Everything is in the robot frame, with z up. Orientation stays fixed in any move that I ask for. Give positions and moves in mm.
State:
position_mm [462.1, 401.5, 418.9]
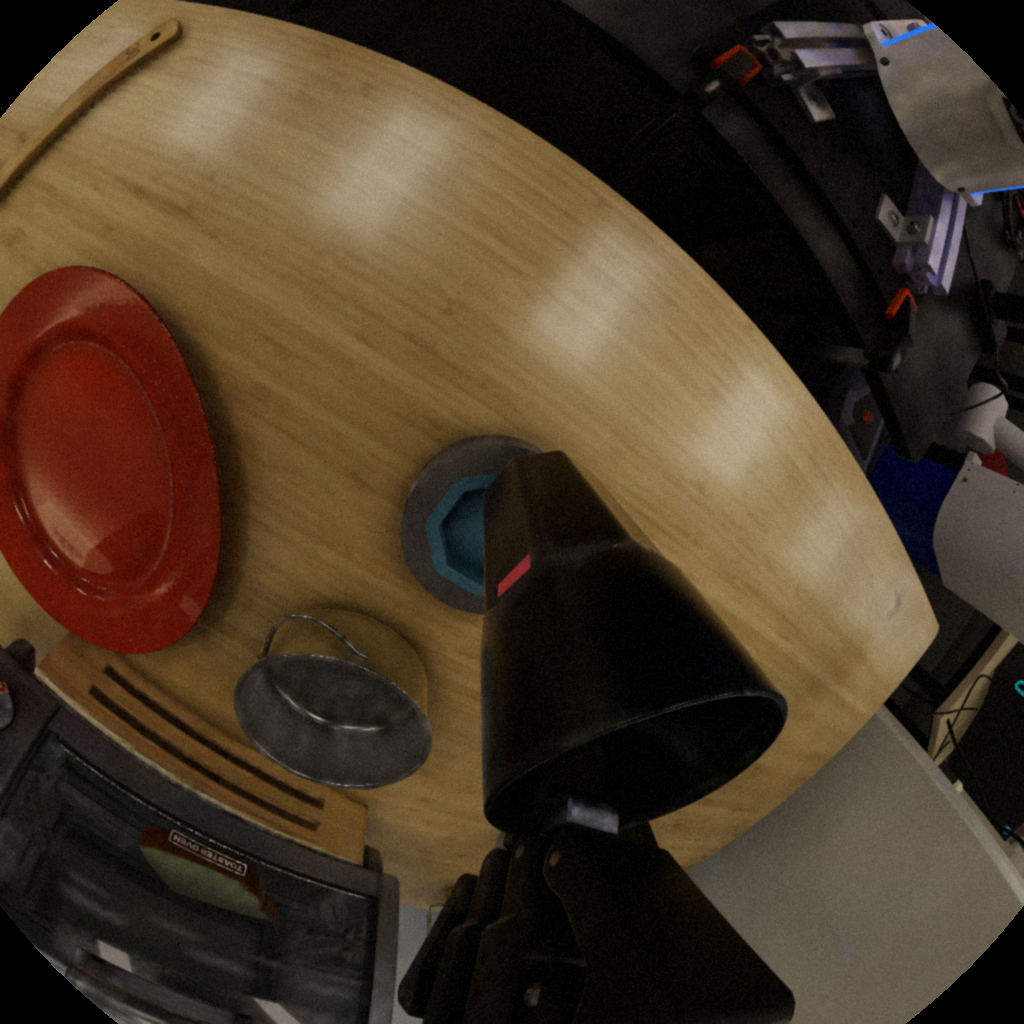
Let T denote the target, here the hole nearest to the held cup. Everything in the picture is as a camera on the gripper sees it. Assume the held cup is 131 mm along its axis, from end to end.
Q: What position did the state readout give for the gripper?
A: [462.1, 401.5, 418.9]

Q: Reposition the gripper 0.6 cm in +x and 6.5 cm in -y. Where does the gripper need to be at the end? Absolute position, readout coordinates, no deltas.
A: [468.1, 336.5, 418.9]
